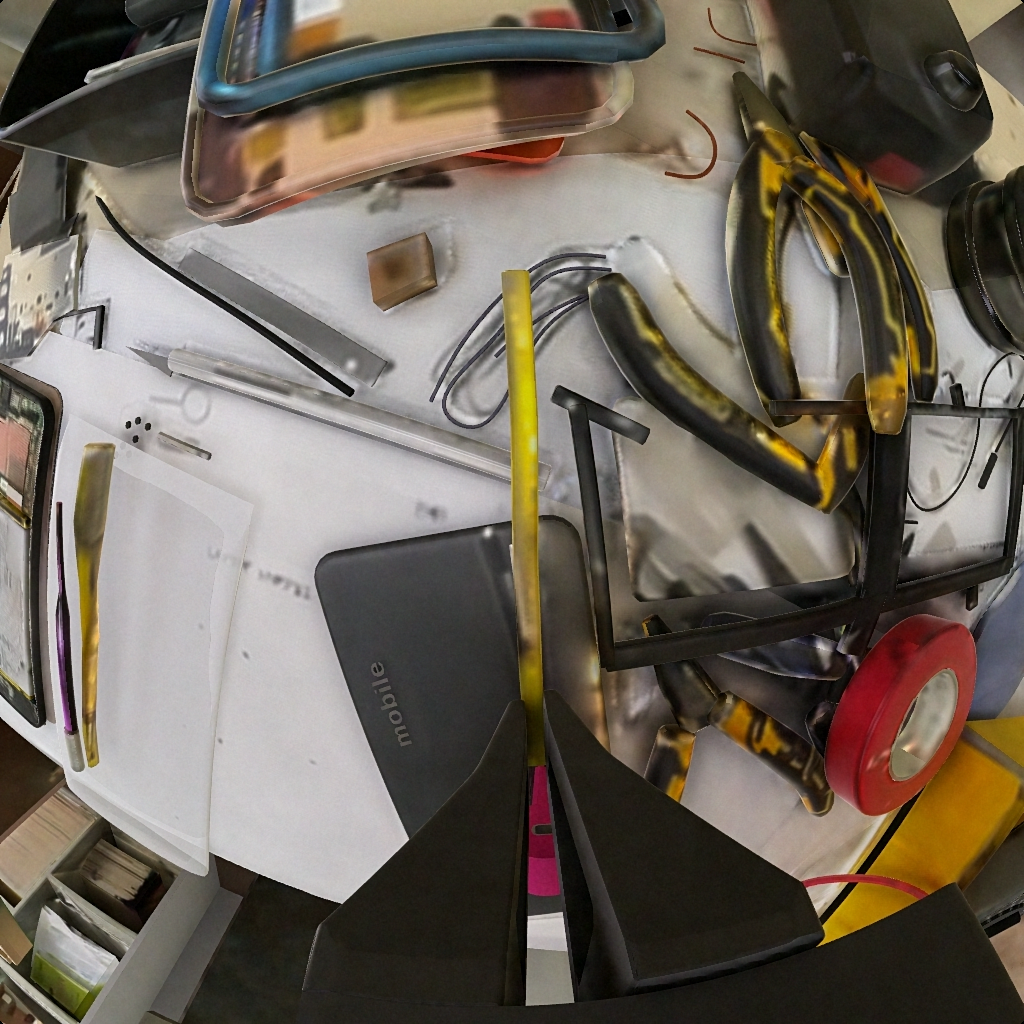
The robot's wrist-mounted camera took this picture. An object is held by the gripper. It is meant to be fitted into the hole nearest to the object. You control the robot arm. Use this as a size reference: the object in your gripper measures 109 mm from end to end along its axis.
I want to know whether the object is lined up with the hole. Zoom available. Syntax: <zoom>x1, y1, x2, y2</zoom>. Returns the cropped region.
<zoom>440, 640, 700, 900</zoom>
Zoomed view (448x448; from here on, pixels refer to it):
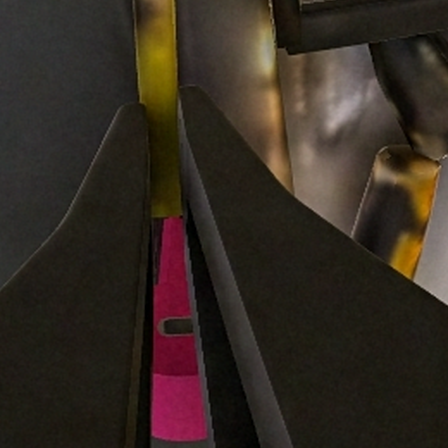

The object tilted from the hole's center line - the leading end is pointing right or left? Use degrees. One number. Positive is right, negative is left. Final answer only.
-1

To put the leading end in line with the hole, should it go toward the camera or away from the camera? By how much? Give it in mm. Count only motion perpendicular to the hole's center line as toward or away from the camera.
toward, 0.5 mm

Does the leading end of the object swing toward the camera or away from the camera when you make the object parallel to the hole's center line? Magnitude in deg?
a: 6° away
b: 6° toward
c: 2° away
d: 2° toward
b

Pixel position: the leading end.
x=166, y=213

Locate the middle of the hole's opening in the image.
x=182, y=326

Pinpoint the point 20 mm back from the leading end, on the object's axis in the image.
x=162, y=105

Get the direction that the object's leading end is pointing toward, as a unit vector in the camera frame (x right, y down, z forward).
[0.05, 0.96, 0.27]

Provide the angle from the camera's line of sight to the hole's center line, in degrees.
44°

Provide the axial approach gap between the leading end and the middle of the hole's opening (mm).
23.8 mm

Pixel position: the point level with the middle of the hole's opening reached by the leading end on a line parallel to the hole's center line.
x=172, y=324

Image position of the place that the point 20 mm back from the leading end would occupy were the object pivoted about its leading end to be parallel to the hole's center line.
x=159, y=97
